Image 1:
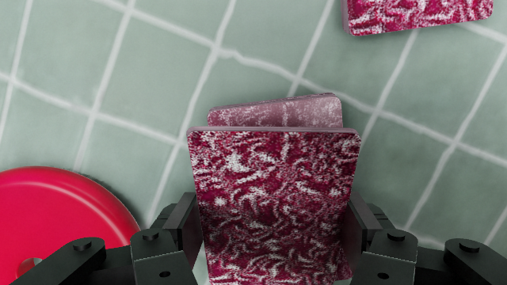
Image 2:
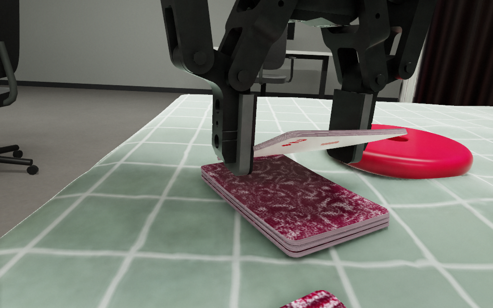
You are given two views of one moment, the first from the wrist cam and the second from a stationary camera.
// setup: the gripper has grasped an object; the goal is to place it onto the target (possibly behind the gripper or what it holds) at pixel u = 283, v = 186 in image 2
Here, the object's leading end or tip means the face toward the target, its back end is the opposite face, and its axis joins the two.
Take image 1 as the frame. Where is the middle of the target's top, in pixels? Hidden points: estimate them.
(283, 198)
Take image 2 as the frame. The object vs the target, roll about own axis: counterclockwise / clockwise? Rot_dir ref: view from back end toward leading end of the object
Clockwise
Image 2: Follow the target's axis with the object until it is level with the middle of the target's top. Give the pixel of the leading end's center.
(293, 184)
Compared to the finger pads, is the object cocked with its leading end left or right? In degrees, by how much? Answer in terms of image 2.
Unclear from this view: somewhere between 13.0° left and 19.0° right. I'd look again from closer, or from another side.
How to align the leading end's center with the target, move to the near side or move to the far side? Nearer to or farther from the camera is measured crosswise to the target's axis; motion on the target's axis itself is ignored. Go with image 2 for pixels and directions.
Near side
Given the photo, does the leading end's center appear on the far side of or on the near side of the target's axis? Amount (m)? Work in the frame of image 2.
Far side, 0.0033 m
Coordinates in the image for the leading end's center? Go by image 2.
(297, 150)
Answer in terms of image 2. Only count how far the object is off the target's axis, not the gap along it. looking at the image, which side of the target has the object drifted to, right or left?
right
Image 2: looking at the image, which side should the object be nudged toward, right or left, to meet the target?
left
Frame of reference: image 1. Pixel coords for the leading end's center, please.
(271, 215)
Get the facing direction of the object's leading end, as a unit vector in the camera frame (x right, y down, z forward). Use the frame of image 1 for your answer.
[0.04, -0.59, 0.81]
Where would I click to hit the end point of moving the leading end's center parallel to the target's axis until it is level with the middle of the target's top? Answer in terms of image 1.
(270, 198)
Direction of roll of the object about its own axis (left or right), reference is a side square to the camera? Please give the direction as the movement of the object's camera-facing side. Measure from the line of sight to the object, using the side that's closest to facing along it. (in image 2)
Right
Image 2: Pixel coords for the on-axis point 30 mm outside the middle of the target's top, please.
(288, 129)
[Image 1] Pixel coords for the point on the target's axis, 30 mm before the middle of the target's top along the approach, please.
(288, 227)
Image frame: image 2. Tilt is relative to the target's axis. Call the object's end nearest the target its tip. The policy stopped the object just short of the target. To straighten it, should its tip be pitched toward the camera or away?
Its tip should be pitched away from the camera.
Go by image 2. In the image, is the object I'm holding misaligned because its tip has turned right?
Yes
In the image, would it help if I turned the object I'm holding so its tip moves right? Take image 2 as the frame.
No
